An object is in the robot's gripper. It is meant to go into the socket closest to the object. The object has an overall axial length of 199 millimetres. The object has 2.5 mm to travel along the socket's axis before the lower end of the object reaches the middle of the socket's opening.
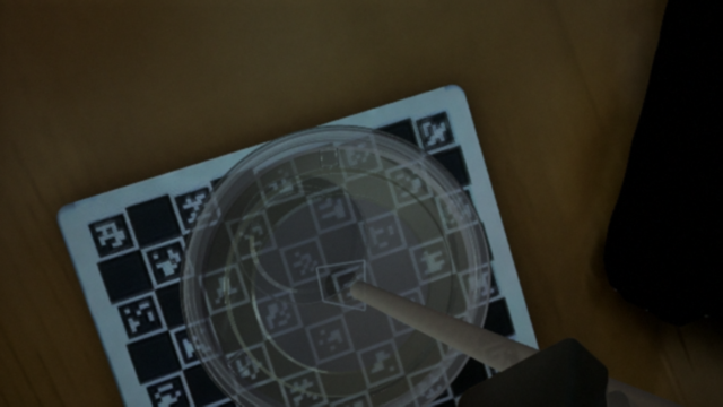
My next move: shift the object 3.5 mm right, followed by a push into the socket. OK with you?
No. That move goes the wrong way. Tilt the object's rear end 4° left and 4° down in the image, pivoting on its leading end. Shift the object 3.5 mm left. Then push it straight in.
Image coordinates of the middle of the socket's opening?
(347, 284)
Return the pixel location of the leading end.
(359, 289)
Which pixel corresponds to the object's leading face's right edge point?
(368, 289)
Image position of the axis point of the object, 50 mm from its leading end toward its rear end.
(403, 309)
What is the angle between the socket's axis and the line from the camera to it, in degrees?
13°
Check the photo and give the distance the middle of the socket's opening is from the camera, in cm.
24.1 cm
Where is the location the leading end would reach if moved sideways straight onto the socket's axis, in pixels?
(348, 286)
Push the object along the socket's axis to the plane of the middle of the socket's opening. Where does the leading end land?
(358, 288)
